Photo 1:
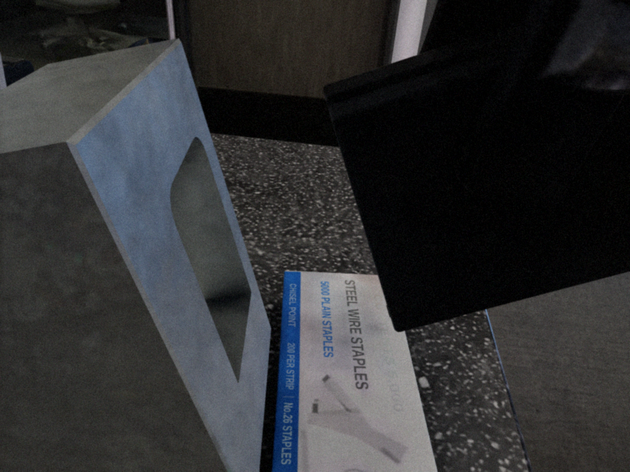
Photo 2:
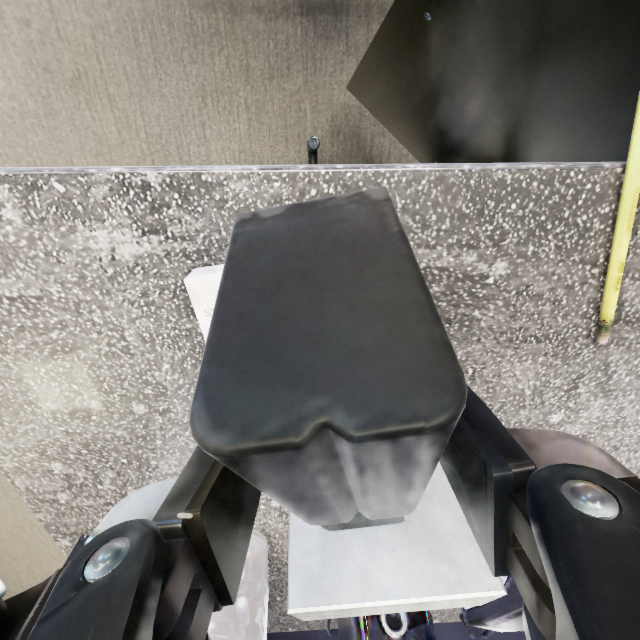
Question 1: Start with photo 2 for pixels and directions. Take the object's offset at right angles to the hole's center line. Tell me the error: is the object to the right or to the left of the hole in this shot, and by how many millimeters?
To the left, 1.5 millimeters
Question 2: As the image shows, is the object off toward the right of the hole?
No
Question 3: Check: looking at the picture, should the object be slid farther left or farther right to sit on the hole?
Farther right
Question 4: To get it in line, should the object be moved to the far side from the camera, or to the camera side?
To the far side from the camera, 7.6 mm.
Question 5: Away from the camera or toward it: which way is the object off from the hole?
toward
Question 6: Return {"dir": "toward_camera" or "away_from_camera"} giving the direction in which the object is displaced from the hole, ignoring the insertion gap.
{"dir": "toward_camera"}
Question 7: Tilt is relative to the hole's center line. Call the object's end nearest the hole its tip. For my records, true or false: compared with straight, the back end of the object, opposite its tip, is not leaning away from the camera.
True
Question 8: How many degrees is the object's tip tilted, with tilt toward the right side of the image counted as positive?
2°
